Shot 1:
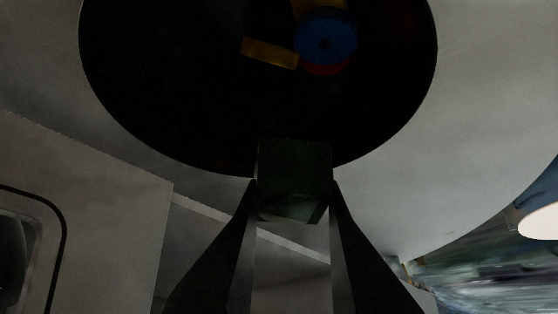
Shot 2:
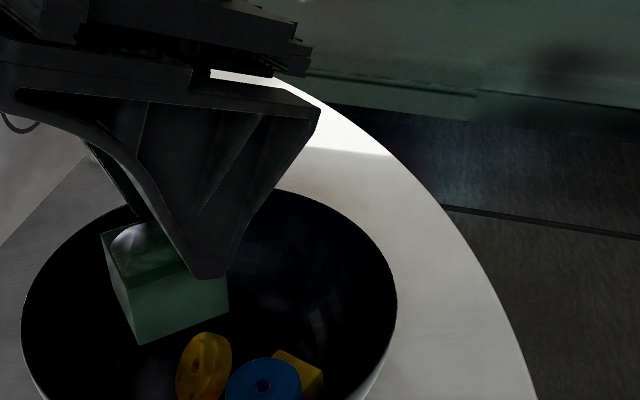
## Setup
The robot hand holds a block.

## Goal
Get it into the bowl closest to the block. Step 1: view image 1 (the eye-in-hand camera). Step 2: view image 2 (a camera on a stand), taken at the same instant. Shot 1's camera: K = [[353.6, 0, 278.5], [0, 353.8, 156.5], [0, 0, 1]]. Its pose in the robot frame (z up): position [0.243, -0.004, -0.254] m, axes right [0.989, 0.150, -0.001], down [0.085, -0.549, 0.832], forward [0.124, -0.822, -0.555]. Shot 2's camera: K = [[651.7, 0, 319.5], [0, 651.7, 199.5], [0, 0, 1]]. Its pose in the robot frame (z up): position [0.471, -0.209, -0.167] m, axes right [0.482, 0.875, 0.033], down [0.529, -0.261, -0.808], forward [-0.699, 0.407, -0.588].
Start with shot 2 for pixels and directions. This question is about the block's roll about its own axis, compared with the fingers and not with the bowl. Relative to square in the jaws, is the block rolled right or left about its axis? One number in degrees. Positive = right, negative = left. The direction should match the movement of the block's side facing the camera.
-10
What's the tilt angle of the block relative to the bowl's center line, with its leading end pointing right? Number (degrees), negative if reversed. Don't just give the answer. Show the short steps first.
Leading end at (170, 299)
30 mm back along its center line: (161, 244)
If it were straight, that would be at (162, 244)
The difference has a component of 1.5 px left
At about 2.65 px/mm, that's 1.5 / 2.65 = 0.6 mm
Its tail end leans asin(0.6 / 30) = 1° that way, so its leading end points right
Answer: 1
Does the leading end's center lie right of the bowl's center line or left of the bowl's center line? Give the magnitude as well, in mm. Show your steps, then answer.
Leading end at (170, 299), bowl at (215, 287)
Gap along the axis ≈ 20.6 mm
Pushed straight in, it lands at (175, 334)
Its miss has a component of 44.8 px left
Scale that way ≈ 2.25 px/mm
Offset = 44.8 / 2.25 = 19.9 mm
Answer: left, 19.9 mm
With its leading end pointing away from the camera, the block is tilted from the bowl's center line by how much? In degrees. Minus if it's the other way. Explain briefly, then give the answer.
If it were straight, the block would be seen about 46° from end-on
It's seen about 46° from end-on
Its tail end leans 46 - 46 = 0°
Answer: 0
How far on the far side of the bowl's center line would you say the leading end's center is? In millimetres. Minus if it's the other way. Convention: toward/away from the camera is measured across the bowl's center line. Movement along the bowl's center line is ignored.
-25.9
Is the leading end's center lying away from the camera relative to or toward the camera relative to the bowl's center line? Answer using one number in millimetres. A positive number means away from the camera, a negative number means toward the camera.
-25.9
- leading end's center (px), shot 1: (289, 158)
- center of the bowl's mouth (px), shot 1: (260, 94)
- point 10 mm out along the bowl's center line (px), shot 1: (260, 109)
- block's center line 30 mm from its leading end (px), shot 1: (290, 208)
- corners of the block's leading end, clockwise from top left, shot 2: (112, 288), (197, 259), (230, 312), (139, 347)
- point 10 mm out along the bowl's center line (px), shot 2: (213, 271)
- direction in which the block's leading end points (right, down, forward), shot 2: [-0.02, 0.81, 0.59]
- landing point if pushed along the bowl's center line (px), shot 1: (289, 129)
